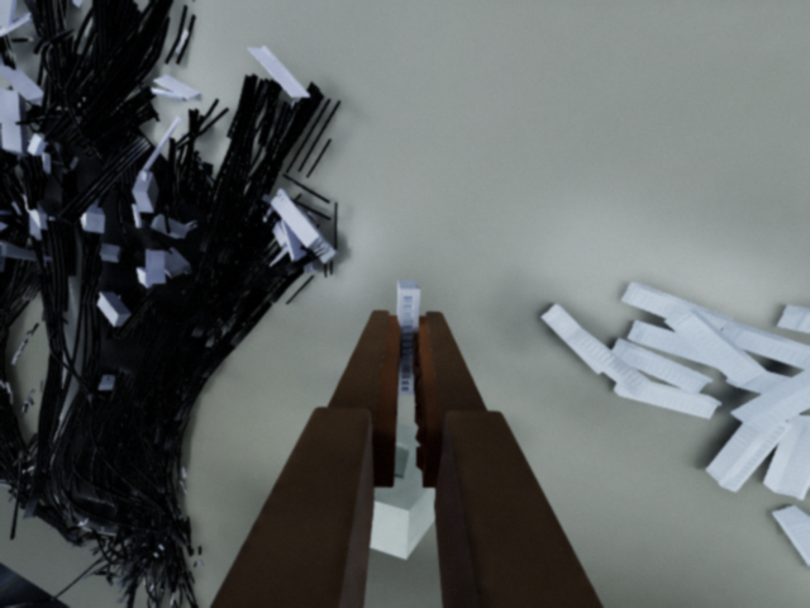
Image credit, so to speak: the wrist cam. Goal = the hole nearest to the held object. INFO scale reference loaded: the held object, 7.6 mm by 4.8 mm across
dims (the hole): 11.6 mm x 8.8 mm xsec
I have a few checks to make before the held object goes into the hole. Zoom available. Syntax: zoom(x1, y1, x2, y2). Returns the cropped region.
zoom(260, 320, 500, 560)
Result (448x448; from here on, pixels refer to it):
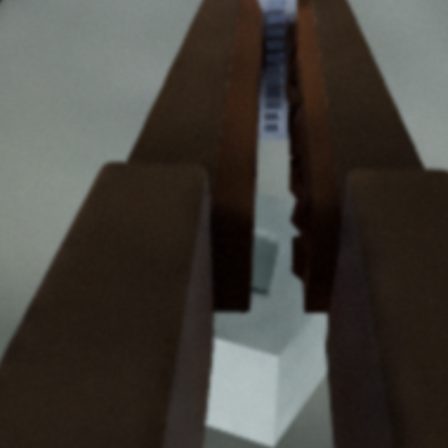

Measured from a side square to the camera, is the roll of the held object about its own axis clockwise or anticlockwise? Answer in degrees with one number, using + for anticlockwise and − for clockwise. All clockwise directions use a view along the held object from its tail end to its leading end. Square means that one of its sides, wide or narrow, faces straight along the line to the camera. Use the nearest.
6

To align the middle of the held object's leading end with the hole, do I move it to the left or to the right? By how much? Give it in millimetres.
2.6 mm left

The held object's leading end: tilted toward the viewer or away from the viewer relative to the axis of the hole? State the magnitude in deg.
1 deg toward

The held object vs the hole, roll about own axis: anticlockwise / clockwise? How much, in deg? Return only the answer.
18 deg anticlockwise
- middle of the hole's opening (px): [252, 257]
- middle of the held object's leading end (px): [270, 123]
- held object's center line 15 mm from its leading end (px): [273, 39]
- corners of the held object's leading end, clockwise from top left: [254, 106], [283, 105], [289, 141], [256, 142]
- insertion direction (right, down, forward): [-0.03, 0.90, 0.43]
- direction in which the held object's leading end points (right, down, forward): [-0.03, 0.91, 0.41]

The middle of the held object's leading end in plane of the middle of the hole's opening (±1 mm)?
no
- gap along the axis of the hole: 33.0 mm
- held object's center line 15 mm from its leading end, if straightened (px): [273, 41]
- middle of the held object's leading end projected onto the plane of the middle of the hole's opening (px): [266, 260]
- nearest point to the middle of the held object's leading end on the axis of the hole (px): [254, 120]
